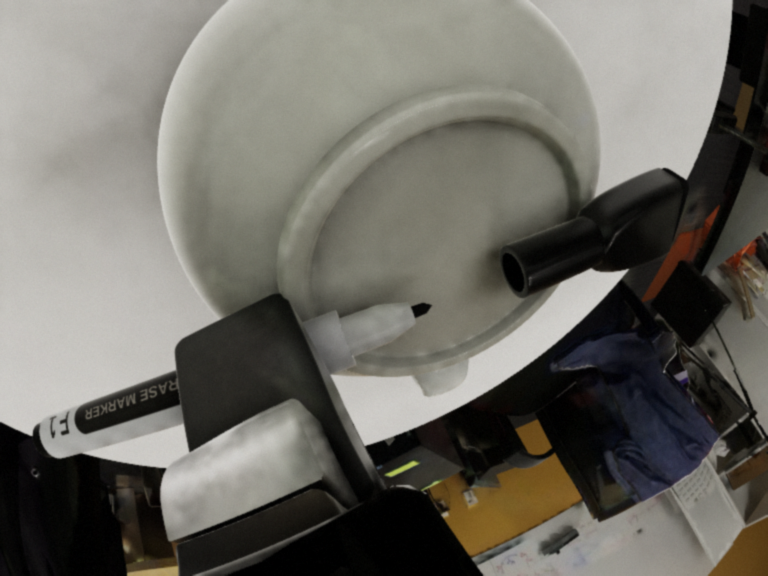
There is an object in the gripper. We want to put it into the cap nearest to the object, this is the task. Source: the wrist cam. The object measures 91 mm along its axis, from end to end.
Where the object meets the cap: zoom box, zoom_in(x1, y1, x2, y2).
zoom_in(300, 120, 620, 440)
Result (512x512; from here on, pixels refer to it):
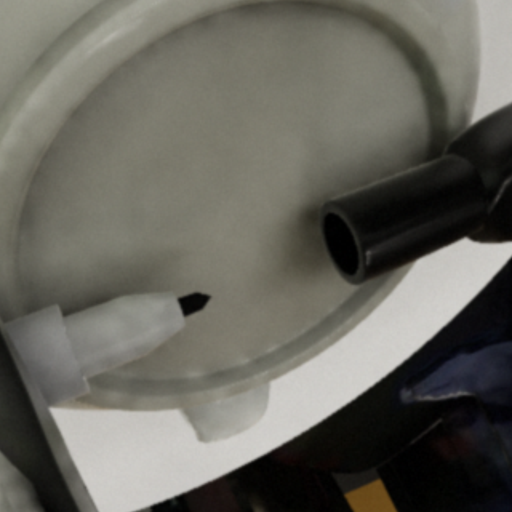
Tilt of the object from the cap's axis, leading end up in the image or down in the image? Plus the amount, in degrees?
0°
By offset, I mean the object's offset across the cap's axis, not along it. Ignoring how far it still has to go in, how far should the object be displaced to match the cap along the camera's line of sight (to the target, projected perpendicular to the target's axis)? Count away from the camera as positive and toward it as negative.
-3 mm
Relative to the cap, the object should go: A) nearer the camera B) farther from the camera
A
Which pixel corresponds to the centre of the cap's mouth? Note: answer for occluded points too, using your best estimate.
(340, 243)
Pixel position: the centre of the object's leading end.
(211, 295)
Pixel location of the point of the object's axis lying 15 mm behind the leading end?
(82, 345)
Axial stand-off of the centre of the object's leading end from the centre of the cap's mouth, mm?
15 mm
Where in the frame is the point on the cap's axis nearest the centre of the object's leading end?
(216, 293)
